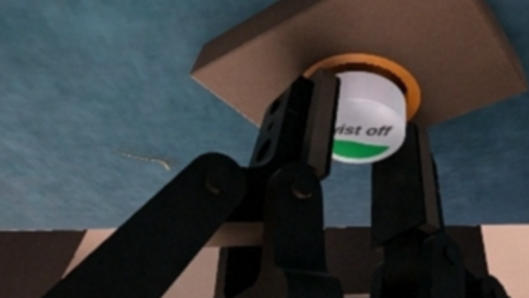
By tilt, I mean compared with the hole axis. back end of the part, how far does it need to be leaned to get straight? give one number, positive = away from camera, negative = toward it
+3.1°

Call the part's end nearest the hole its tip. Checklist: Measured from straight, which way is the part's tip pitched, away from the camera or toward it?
The tip is pitched 3.1° away from the camera.
